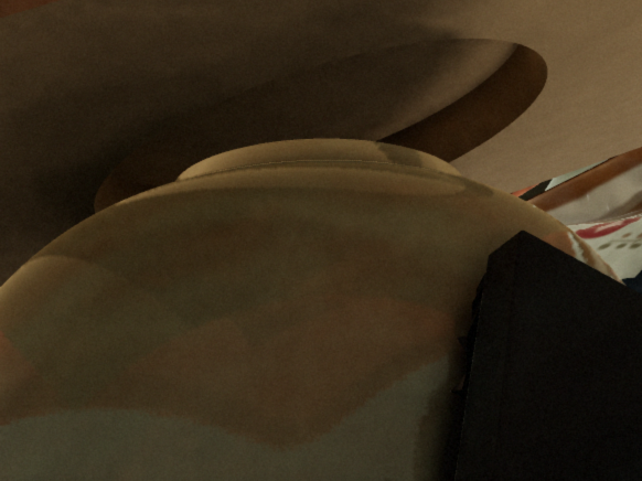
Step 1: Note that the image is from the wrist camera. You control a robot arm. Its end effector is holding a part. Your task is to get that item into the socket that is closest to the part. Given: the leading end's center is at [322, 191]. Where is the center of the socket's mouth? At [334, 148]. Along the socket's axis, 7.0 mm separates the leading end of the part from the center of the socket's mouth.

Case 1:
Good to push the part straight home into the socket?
No. Swing the part's back end 16 degrees to the right and 5 degrees away from the viewer, pivoting on its leading end. Move the part 4.0 mm to the right and 2.0 mm away from the viewer. Then push it straight in.
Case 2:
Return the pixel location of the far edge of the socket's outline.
[350, 204]
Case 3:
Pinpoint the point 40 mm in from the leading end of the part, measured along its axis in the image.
[321, 448]
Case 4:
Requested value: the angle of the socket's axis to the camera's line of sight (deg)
72 degrees
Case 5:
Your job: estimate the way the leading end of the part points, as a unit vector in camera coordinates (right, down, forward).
[-0.09, -0.90, 0.44]
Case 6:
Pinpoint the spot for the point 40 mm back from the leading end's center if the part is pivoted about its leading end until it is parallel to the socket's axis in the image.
[399, 433]
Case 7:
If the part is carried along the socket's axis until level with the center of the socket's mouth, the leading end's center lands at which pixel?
[309, 152]
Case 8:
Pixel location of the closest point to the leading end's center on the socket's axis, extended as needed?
[346, 186]
